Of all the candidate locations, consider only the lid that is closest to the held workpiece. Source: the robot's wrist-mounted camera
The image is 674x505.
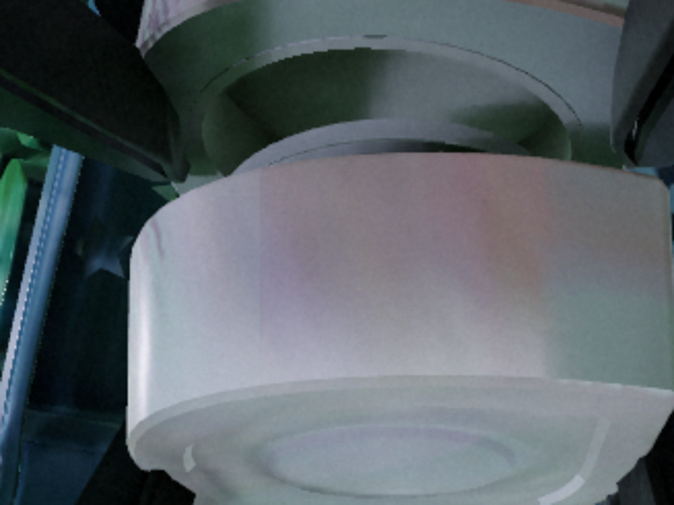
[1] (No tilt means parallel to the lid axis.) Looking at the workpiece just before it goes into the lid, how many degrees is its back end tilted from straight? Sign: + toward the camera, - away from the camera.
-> +4°
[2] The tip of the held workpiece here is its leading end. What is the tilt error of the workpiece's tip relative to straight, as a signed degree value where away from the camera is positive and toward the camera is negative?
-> +4°
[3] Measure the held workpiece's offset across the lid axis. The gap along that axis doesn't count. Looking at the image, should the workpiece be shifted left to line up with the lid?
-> Yes
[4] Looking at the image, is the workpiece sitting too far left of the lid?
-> No
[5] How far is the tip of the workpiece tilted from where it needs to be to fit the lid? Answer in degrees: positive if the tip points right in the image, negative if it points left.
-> -5°
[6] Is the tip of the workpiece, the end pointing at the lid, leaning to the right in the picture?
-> No
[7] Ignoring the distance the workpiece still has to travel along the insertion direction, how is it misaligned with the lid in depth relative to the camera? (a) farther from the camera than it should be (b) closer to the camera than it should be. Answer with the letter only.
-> a
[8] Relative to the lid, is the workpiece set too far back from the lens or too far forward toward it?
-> Too far back from the lens, 2.4 mm.
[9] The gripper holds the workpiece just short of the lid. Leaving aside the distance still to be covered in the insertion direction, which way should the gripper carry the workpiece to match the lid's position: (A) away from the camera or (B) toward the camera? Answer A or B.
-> B
